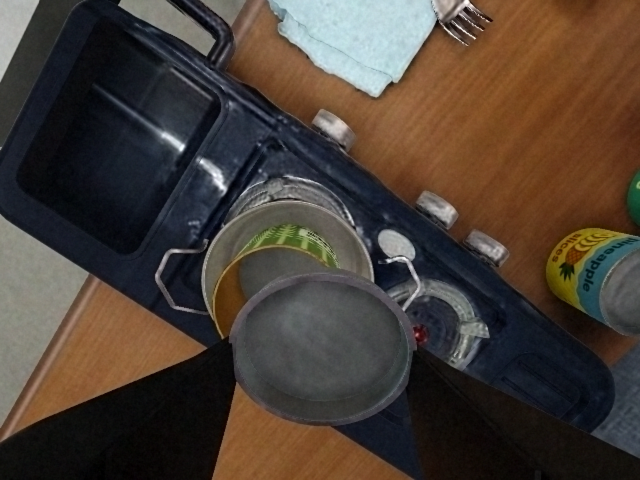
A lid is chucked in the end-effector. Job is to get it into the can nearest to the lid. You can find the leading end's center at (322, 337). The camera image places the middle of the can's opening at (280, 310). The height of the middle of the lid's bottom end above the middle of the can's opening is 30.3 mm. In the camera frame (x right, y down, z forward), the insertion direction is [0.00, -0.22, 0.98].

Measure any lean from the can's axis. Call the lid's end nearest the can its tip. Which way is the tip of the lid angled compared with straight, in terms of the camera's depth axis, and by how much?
Toward the camera, 8°
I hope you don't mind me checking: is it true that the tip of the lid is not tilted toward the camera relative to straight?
No
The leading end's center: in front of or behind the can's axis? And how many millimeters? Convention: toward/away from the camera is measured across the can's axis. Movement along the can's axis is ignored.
6 mm in front
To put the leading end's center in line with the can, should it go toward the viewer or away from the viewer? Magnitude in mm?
6 mm away
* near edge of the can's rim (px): (288, 247)
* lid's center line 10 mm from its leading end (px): (321, 356)
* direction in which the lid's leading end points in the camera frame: [0.02, -0.36, 0.93]
